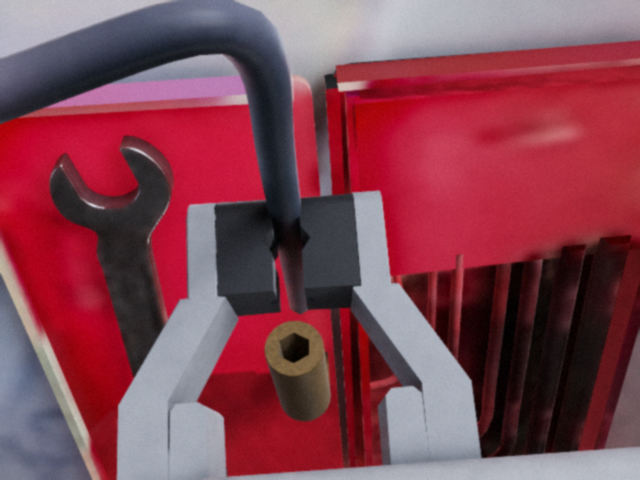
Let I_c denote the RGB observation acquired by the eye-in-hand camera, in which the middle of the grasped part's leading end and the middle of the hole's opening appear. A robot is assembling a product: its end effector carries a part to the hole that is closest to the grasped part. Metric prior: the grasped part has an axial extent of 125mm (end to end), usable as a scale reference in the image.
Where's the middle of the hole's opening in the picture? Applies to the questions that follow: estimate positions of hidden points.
(293, 347)
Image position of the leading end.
(300, 302)
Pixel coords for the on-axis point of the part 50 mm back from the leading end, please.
(288, 238)
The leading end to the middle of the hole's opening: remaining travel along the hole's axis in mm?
28 mm
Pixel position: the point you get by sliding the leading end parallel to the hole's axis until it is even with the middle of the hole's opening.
(307, 344)
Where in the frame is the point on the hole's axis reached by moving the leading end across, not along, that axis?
(284, 306)
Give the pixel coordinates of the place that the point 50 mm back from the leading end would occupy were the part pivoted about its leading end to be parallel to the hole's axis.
(280, 194)
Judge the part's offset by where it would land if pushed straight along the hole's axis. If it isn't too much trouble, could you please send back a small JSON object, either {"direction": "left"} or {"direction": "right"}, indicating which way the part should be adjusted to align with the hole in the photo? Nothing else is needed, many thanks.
{"direction": "left"}
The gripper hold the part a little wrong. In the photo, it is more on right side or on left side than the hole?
Right side
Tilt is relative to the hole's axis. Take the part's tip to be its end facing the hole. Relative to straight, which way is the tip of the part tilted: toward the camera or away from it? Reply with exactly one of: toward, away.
away
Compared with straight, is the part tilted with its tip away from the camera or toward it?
It's tilted with its tip away from the camera.
